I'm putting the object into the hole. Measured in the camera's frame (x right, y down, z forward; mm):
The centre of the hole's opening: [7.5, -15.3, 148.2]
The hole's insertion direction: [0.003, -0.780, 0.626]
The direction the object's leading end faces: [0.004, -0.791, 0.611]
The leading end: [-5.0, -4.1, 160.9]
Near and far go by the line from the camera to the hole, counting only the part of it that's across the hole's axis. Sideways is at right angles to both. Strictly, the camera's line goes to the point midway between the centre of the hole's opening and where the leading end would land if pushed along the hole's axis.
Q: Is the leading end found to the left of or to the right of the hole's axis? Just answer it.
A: Left
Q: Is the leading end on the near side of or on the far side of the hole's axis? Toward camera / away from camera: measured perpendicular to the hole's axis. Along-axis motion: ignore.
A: Far side
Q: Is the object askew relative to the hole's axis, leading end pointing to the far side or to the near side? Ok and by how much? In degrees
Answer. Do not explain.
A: 1° to the near side
